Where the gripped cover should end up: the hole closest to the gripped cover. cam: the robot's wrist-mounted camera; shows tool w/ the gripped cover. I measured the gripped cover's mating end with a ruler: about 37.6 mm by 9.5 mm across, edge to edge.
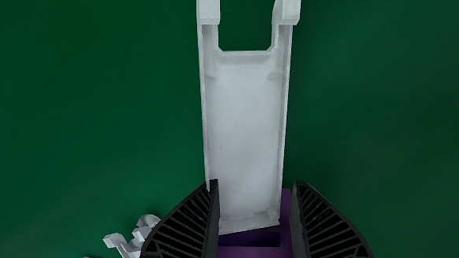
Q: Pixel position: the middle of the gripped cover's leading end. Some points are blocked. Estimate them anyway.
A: (244, 224)

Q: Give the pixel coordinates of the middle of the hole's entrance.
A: (242, 238)

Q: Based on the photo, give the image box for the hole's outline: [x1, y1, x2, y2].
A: [204, 230, 281, 247]

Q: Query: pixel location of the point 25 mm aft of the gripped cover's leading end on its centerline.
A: (245, 183)

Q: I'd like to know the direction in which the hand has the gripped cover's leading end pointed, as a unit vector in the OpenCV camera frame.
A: [-0.01, 0.92, 0.40]

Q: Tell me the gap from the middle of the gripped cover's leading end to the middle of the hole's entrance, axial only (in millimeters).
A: 3.9

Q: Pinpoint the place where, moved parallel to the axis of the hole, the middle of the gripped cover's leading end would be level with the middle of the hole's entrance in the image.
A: (244, 230)

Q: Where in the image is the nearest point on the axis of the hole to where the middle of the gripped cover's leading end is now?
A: (242, 232)

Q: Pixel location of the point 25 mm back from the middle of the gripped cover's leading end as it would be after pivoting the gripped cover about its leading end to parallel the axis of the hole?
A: (245, 182)

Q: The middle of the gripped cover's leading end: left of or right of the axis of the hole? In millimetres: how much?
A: 1.0 mm right

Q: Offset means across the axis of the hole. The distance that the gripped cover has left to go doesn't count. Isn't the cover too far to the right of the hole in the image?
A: Yes

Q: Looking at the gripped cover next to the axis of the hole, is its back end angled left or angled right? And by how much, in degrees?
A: 0°

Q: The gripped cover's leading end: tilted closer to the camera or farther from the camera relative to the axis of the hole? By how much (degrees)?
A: 0°

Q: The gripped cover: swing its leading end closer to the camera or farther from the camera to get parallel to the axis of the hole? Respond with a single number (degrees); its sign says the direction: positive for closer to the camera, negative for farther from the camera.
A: 0

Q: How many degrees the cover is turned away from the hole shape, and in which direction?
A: 15° counterclockwise

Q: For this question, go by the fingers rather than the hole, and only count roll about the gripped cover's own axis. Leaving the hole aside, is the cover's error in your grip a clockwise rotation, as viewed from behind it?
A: No

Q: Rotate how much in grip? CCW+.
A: -17°

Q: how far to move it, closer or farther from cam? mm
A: closer, 6.1 mm

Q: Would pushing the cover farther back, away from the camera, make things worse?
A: Yes
